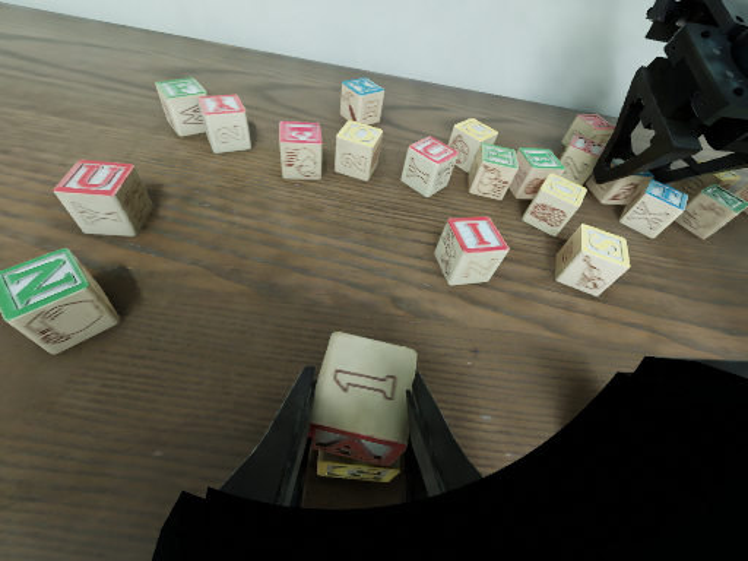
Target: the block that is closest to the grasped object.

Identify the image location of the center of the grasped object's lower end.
(356, 413)
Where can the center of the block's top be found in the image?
(364, 420)
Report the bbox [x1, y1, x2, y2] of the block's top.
[318, 376, 402, 470]
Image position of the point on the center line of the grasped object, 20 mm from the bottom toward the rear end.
(363, 394)
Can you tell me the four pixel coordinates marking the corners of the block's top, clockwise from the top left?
(331, 376), (402, 384), (402, 470), (318, 462)
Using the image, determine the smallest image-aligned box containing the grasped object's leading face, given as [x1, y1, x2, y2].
[306, 367, 399, 467]
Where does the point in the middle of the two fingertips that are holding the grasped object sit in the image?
(360, 378)
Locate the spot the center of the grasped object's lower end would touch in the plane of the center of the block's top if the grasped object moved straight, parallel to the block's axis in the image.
(356, 415)
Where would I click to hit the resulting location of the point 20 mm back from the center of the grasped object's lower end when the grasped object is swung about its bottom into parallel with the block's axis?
(362, 394)
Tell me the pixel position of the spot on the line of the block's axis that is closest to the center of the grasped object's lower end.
(365, 418)
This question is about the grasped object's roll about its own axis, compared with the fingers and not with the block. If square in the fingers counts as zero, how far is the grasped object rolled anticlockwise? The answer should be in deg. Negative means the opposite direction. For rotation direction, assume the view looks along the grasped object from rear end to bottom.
-10
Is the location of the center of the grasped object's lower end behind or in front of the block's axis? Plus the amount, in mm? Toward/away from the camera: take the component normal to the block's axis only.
behind, 0.5 mm
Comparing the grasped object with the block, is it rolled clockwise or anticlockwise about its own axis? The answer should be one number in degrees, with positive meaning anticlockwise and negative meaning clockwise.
-7
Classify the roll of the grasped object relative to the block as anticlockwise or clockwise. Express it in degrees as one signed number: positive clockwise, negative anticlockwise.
7
